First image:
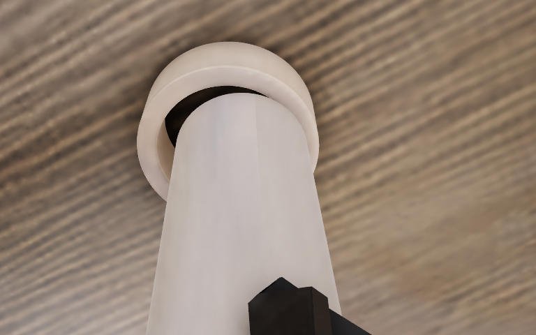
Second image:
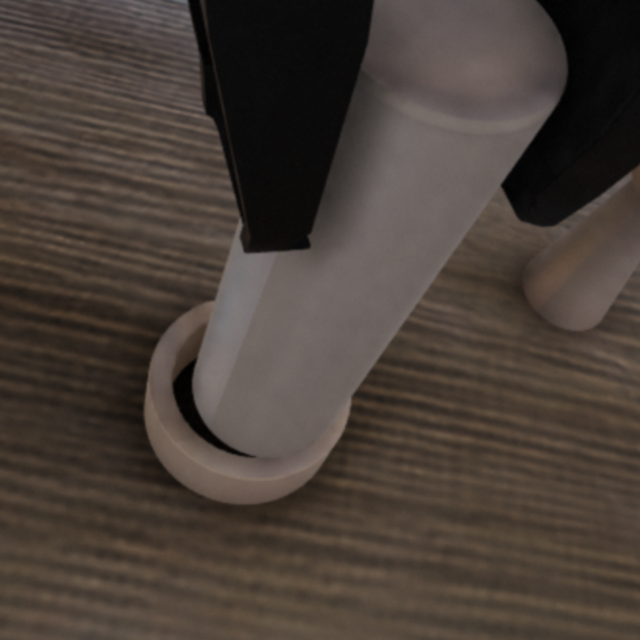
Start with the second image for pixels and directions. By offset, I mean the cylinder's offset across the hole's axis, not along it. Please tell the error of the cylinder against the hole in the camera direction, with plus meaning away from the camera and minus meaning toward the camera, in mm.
-1 mm
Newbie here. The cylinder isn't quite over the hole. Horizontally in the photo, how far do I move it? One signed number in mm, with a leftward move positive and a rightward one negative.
+3 mm
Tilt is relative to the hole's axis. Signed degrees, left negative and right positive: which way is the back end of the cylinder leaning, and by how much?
+2°
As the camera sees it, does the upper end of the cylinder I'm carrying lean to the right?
Yes
